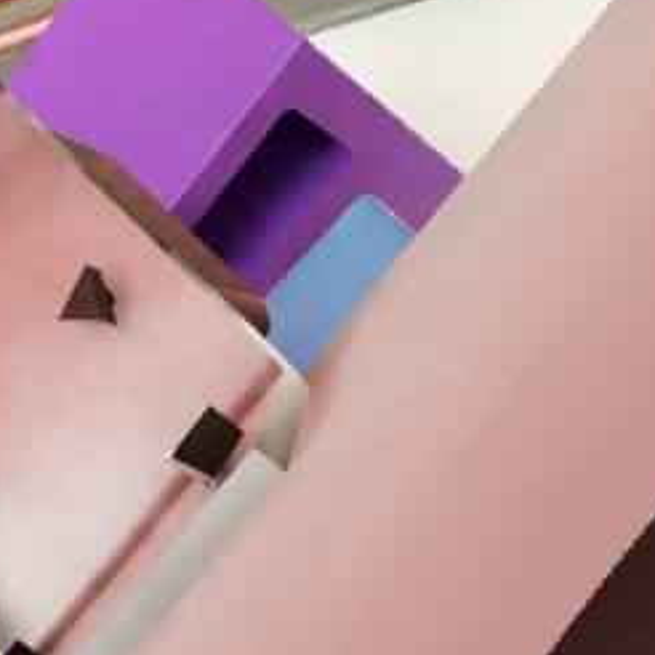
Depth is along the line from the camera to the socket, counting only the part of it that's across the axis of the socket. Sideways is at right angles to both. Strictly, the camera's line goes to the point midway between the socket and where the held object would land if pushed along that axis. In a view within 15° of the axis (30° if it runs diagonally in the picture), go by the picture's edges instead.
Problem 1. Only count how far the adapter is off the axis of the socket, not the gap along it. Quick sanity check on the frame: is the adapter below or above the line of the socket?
Below

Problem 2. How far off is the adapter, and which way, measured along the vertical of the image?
2.5 mm toward the bottom

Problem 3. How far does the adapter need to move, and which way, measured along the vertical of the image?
2.5 mm toward the top

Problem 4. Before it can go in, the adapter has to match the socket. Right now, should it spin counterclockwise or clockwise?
counterclockwise

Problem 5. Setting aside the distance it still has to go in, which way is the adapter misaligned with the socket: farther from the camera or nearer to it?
Nearer
